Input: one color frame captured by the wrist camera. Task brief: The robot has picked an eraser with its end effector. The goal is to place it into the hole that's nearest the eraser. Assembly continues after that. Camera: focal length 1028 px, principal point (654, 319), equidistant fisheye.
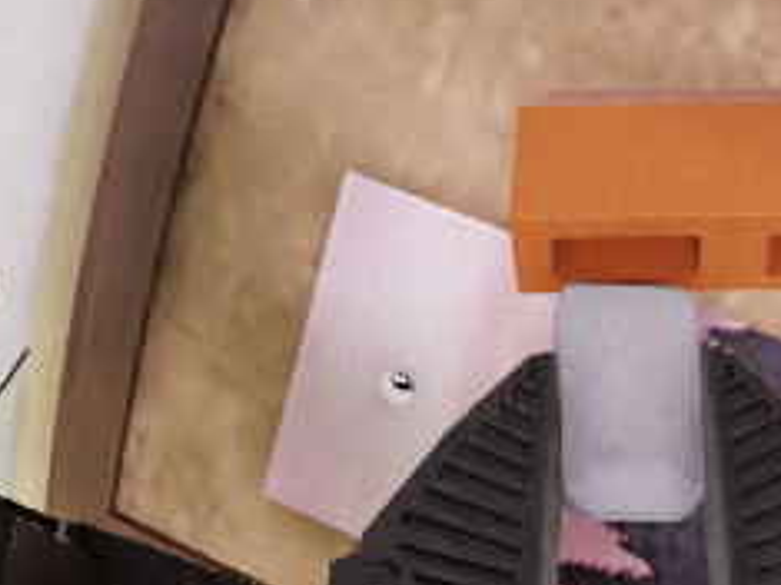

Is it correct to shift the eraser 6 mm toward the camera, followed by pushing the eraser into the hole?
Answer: Not yet. Tilt the eraser's back end 7.8° toward the camera, pivoting on its leading end. Roll it 7.6° counterclockwise, as seen from its back end. Then make that move, and slide it straight in.

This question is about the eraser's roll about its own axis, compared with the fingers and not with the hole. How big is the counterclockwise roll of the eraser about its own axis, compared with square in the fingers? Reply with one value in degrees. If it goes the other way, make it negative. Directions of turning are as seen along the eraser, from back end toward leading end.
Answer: -7.7

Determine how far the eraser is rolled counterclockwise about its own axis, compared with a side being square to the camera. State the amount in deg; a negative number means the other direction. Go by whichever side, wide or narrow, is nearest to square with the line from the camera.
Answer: -8.6

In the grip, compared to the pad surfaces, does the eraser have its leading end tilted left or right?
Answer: left

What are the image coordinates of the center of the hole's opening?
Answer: (625, 258)

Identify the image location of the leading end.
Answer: (623, 297)

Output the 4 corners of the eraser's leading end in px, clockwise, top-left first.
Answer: (561, 280), (691, 285), (682, 313), (557, 308)

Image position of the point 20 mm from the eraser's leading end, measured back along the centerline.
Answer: (628, 392)

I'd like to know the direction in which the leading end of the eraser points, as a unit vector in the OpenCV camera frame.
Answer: [-0.05, -0.84, 0.54]

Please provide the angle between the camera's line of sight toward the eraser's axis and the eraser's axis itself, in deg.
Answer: 56.0

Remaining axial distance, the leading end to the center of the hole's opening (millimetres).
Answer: 4 mm

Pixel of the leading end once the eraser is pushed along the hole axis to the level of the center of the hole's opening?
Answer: (623, 280)
